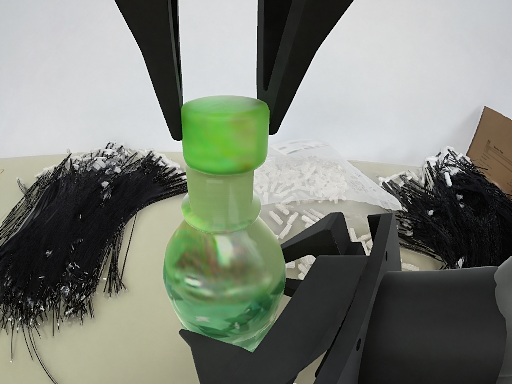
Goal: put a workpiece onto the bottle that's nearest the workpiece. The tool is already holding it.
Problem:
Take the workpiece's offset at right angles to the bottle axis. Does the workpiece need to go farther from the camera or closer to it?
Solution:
Closer to the camera, by 4.1 mm.

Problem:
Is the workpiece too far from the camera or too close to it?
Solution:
Too far from the camera, by 4.1 mm.

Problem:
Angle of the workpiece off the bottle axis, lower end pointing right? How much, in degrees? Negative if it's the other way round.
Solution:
1

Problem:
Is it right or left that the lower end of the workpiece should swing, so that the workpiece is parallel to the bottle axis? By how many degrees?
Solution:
left, 1°

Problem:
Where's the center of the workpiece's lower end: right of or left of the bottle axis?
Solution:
right

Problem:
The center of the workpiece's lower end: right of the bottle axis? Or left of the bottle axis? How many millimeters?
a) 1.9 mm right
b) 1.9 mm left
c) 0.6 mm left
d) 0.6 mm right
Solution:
a

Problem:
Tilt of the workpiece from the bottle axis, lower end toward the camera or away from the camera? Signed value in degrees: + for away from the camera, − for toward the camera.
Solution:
0

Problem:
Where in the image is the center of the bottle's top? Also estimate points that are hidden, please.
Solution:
(219, 164)

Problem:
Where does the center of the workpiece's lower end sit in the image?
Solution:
(225, 154)

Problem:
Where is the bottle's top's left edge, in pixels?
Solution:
(185, 165)

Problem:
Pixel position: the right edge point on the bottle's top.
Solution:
(254, 164)

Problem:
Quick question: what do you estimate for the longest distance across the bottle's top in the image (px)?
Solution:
69 px

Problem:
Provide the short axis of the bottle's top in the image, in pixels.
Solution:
34 px

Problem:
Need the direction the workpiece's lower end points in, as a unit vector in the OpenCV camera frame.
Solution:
[-0.05, 0.82, 0.57]

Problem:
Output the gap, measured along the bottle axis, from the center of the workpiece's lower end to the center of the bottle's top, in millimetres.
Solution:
1.9 mm

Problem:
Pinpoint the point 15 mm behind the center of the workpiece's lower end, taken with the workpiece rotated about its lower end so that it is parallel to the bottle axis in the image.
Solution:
(225, 114)

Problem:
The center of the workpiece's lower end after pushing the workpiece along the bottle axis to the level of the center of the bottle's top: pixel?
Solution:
(225, 159)

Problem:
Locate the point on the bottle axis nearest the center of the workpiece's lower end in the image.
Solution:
(219, 159)

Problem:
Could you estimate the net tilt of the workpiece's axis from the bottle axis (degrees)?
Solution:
1°
